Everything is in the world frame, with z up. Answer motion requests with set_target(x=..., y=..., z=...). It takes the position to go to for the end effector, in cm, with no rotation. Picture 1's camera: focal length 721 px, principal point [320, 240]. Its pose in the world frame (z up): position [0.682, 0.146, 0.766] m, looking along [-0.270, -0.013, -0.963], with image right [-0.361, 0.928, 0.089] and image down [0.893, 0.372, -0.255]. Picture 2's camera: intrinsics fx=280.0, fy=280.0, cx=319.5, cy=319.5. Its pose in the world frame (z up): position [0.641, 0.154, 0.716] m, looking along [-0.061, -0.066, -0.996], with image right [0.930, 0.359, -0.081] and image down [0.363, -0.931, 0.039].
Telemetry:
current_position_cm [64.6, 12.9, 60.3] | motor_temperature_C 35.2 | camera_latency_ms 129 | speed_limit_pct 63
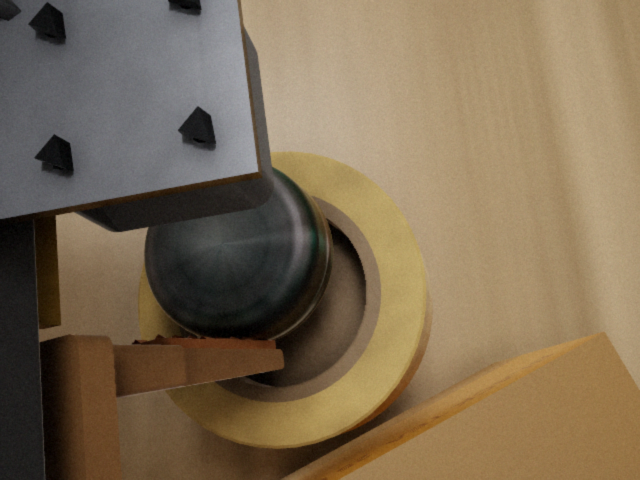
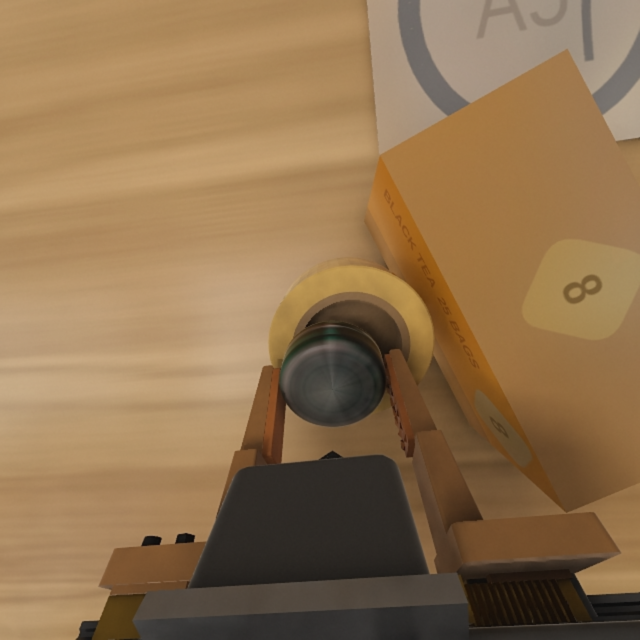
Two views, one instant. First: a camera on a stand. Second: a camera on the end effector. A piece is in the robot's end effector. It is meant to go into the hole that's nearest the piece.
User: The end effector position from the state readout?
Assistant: [64.6, 12.9, 60.3]
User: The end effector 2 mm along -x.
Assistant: set_target(x=64.4, y=12.9, z=60.3)
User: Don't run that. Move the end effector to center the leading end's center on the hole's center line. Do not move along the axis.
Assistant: set_target(x=65.2, y=13.6, z=60.4)
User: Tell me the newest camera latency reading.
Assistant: 129 ms
